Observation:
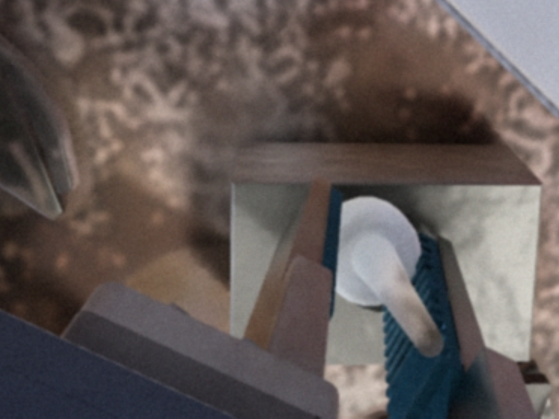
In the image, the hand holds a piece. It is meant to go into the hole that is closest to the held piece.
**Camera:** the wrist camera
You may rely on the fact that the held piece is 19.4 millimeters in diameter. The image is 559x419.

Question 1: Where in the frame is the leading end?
[364, 243]
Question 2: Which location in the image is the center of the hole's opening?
[387, 262]
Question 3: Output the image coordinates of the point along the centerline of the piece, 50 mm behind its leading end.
[403, 302]
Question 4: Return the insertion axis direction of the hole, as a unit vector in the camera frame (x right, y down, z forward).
[-0.11, -0.16, 0.98]
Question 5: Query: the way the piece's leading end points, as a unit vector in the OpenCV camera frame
[-0.14, 0.06, 0.99]
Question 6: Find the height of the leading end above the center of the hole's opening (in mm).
2.3 mm
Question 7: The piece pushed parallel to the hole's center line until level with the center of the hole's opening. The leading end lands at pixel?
[363, 239]
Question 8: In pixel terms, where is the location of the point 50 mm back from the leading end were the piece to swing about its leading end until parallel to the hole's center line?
[390, 376]
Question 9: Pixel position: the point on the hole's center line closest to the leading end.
[388, 267]
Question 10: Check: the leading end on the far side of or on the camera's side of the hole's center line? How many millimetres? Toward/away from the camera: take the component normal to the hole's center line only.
camera's side, 6.4 mm
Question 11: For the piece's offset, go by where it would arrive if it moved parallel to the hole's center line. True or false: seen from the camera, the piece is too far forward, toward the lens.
True
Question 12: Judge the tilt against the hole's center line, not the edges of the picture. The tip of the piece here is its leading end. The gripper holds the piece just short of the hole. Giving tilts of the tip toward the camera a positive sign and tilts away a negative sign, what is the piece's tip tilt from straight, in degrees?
-12°
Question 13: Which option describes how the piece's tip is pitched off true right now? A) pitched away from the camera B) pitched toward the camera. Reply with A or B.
A
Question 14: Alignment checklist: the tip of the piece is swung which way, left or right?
left
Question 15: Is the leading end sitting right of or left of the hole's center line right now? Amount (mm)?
left, 3.7 mm
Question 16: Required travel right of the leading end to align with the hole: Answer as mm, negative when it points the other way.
3.7
